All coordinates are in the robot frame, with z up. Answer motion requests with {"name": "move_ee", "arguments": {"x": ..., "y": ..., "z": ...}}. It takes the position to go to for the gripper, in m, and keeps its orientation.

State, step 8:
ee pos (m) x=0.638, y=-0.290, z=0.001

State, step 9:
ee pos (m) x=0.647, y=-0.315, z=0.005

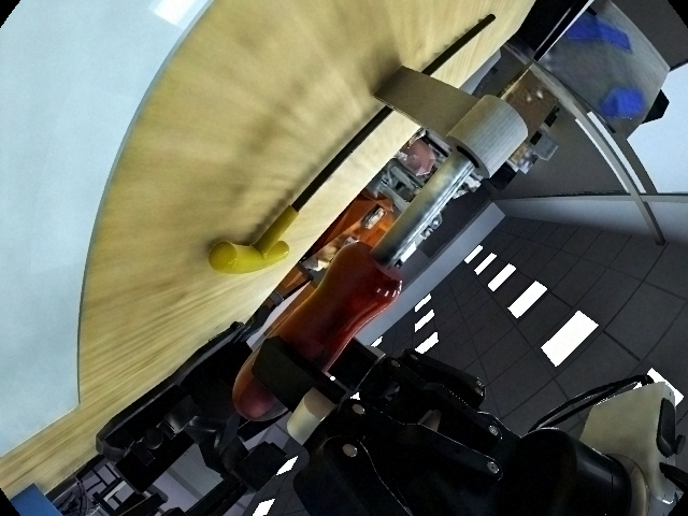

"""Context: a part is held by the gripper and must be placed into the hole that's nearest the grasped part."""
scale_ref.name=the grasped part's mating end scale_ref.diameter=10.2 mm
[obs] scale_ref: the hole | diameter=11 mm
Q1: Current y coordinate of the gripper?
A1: -0.315 m
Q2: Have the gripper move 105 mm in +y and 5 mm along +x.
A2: {"name": "move_ee", "arguments": {"x": 0.652, "y": -0.210, "z": 0.005}}
